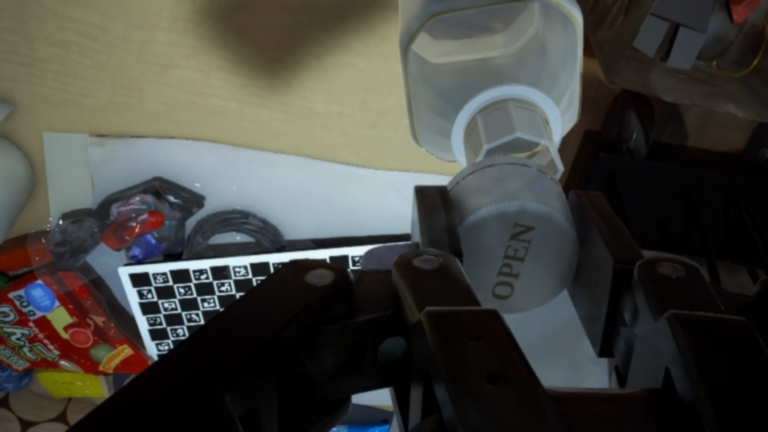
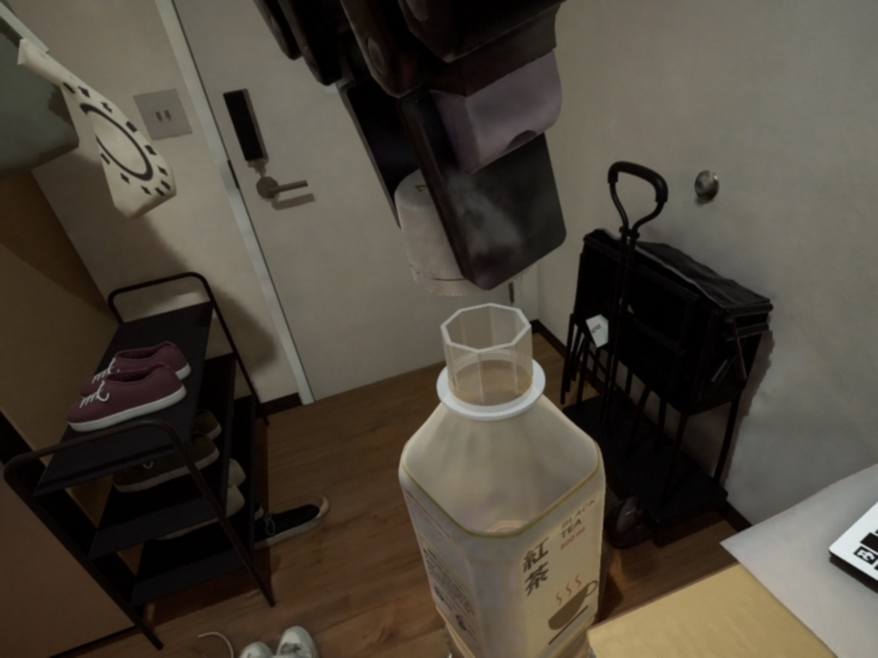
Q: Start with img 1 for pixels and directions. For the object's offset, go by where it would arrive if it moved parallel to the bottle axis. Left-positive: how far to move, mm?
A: -6 mm

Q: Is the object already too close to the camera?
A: Yes

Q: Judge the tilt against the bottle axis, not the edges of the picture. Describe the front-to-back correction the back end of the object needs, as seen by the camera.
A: Leaning away from the camera
